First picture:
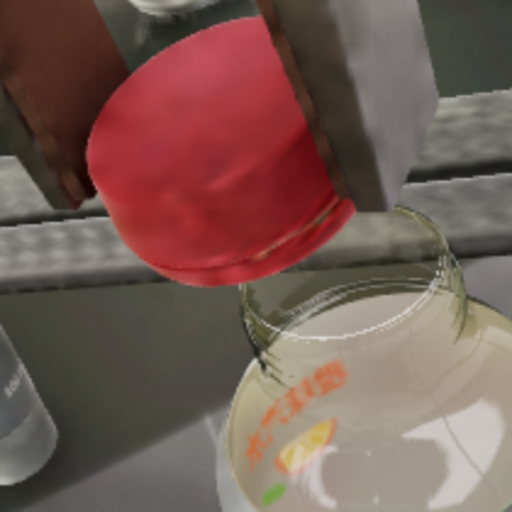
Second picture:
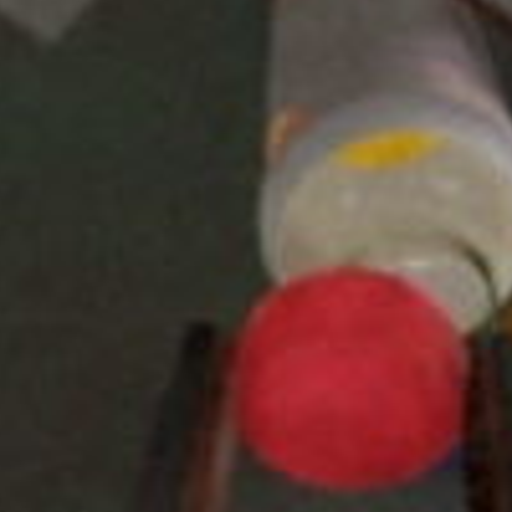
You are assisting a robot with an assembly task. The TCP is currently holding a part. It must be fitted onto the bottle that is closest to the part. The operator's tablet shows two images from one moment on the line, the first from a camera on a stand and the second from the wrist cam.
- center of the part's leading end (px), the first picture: [255, 190]
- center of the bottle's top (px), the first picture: [341, 267]
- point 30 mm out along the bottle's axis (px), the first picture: [284, 86]
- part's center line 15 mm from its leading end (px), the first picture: [212, 114]
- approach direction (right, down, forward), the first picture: [0.32, 0.80, 0.51]
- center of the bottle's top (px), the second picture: [415, 329]
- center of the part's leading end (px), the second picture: [351, 345]
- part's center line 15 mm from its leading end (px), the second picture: [349, 410]
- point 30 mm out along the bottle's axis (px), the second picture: [431, 436]
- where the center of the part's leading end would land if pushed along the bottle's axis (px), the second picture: [349, 312]
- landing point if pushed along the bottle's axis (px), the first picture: [274, 245]
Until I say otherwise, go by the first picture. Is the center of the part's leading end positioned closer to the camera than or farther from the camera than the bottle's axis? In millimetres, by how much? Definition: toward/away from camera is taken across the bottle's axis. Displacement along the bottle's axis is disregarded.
farther, 10 mm
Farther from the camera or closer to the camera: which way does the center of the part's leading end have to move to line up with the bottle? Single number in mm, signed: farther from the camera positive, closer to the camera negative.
-10
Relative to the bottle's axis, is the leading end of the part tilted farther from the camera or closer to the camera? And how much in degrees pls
farther, 5.9 degrees
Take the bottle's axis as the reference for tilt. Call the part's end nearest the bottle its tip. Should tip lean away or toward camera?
toward
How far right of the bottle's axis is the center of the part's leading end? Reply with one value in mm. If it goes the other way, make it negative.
-8
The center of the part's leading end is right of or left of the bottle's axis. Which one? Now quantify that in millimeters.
left, 8 mm
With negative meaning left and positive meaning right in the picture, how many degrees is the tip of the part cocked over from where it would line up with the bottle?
7.5°
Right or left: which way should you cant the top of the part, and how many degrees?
Right, 7.5 degrees
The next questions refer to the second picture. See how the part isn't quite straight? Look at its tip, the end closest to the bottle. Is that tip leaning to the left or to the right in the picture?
Right
